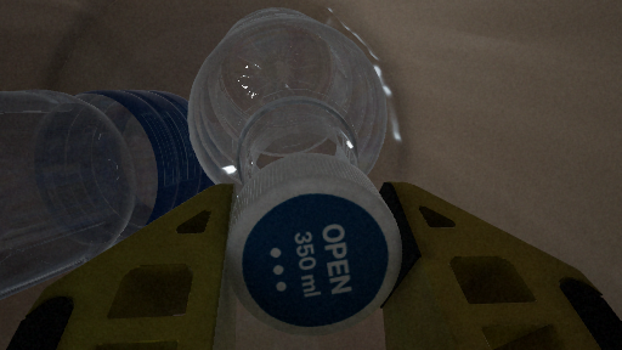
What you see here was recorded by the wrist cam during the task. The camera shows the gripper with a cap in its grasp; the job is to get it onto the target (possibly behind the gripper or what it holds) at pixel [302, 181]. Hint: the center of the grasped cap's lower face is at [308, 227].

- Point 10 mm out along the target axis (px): [306, 200]

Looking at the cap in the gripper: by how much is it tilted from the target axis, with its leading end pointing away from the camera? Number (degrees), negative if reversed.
+5

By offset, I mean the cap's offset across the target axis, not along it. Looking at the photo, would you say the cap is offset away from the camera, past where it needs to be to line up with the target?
Yes

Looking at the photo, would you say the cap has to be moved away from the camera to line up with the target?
No
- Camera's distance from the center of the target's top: 9.9 cm
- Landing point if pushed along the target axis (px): [302, 199]
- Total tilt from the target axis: 5°
